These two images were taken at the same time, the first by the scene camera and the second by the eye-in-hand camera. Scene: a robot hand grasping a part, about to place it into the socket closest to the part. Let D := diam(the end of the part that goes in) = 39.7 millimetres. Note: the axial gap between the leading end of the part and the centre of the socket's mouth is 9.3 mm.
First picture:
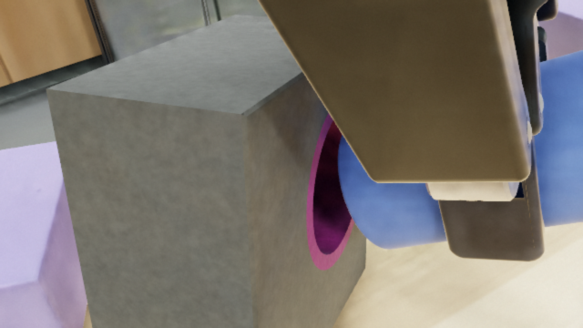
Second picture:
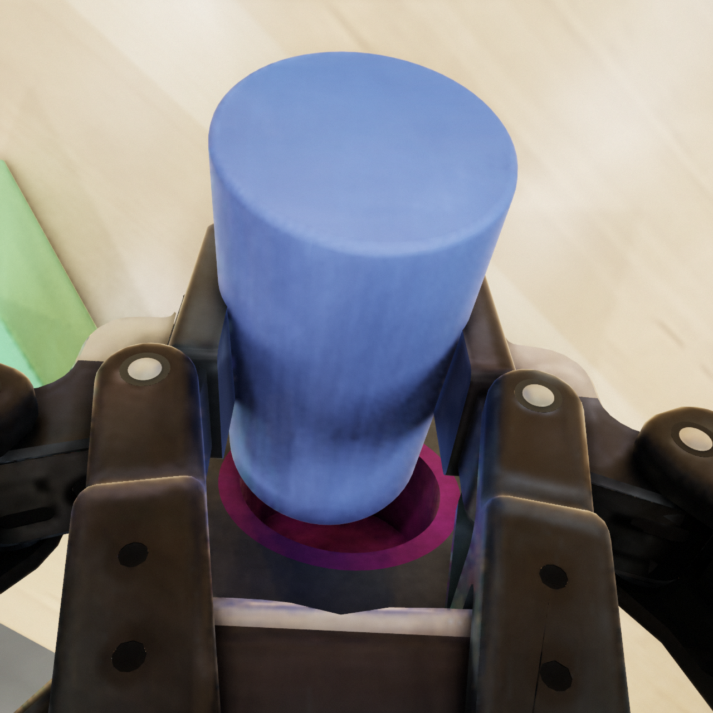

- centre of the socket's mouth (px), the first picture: [340, 181]
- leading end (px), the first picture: [375, 182]

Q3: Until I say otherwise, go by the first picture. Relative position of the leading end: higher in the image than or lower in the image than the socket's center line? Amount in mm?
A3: higher, 1 mm

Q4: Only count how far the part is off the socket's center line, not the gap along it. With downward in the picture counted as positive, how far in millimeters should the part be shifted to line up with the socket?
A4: +1 mm
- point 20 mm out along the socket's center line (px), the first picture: [408, 192]

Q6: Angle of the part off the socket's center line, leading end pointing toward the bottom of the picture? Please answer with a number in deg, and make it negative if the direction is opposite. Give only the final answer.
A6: +20

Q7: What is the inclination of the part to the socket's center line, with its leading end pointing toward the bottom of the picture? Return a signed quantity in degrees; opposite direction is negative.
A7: +20
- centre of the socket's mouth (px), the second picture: [341, 480]
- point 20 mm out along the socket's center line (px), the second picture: [350, 400]
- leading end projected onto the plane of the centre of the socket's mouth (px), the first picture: [345, 177]

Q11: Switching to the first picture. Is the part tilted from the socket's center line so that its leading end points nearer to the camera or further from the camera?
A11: further

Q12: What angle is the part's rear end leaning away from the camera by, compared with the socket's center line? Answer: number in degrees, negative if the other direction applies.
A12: -18
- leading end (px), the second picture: [324, 437]
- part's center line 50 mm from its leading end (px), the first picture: [553, 139]
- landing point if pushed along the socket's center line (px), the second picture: [321, 473]

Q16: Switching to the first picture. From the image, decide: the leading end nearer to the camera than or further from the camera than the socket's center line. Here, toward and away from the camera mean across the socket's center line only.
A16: further

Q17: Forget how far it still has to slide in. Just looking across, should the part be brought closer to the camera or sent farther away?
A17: closer
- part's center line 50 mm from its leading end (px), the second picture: [346, 275]
